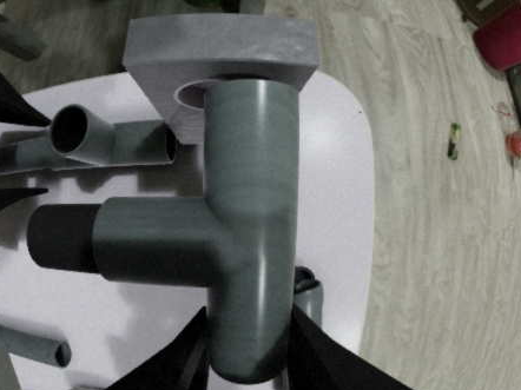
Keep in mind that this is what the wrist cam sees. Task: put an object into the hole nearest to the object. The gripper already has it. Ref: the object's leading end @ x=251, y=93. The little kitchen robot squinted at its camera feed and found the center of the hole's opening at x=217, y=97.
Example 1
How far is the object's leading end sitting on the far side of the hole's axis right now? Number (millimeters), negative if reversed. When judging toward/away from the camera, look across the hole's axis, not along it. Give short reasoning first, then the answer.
Leading end at x=251, y=93, hole at x=217, y=97
Gap along the axis ≈ 5.5 mm
Pushed straight in, it lands at x=251, y=78
Its miss has a component of 18.9 px towards the camera
Scale that way ≈ 1.04 px/mm
Offset = 18.9 / 1.04 = 18.2 mm
Answer: -18.2
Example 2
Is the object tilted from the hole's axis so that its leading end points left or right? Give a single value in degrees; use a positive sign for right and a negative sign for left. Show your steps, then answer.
Leading end at x=251, y=93
50 mm back along its center line: x=250, y=239
If it were straight, that would be at x=251, y=243
The difference has a component of 0.5 px right
At about 3.0 px/mm, that's 0.5 / 3.0 = 0.2 mm
Its back end leans asin(0.2 / 50) = 0° that way
Answer: 0
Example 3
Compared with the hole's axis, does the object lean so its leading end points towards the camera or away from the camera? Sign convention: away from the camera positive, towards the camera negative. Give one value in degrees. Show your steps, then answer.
If it were straight, the object would be seen about 67° from end-on
It's seen about 74° from end-on
Its back end leans 74 - 67 = 7° away from the camera, so its leading end points towards the camera
Answer: -7
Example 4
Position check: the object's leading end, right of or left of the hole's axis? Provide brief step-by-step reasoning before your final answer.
Leading end at x=251, y=93, hole at x=217, y=97
Gap along the axis ≈ 5.5 mm
Pushed straight in, it lands at x=251, y=78
Its miss has a component of 33.3 px right
Scale that way ≈ 2.7 px/mm
Offset = 33.3 / 2.7 = 12.3 mm
Answer: Right
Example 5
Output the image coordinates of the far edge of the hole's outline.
x=219, y=110
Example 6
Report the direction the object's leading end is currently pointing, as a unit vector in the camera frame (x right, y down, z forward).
[0.01, -0.99, -0.17]
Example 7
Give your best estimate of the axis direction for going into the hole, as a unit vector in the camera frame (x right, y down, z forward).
[0.01, -1.00, -0.05]
